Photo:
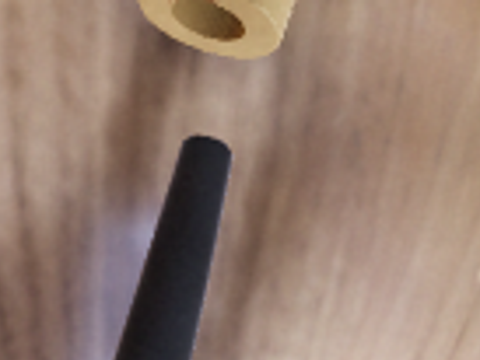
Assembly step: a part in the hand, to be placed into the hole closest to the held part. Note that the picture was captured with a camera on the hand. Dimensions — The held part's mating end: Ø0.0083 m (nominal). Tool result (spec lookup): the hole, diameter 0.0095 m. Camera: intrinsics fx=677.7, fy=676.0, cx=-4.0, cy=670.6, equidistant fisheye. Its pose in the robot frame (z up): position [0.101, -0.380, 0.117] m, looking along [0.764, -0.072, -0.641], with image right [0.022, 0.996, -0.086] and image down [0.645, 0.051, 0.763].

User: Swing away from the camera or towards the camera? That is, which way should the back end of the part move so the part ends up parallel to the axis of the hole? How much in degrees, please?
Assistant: towards, 2°
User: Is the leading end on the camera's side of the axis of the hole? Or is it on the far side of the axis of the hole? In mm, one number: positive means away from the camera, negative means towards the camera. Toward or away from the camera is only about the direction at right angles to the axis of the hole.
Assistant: 3.4
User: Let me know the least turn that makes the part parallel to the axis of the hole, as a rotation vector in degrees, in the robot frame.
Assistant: [2, -1, -6]
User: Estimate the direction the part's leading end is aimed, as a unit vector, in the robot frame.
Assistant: [-0.91, 0.20, -0.37]
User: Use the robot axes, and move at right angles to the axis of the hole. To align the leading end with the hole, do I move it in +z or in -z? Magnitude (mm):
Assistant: +z, 2.1 mm
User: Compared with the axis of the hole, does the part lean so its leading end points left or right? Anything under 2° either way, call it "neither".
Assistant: left
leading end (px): [209, 142]
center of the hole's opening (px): [208, 20]
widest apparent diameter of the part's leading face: 54 px
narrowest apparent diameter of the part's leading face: 16 px
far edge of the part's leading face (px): [205, 149]
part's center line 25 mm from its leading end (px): [164, 318]
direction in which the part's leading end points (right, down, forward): [0.21, -0.86, -0.47]
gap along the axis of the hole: 16.5 mm
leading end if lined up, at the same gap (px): [169, 118]
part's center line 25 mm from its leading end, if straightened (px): [144, 311]
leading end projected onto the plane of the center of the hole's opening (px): [245, 47]
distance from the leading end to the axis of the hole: 6.4 mm
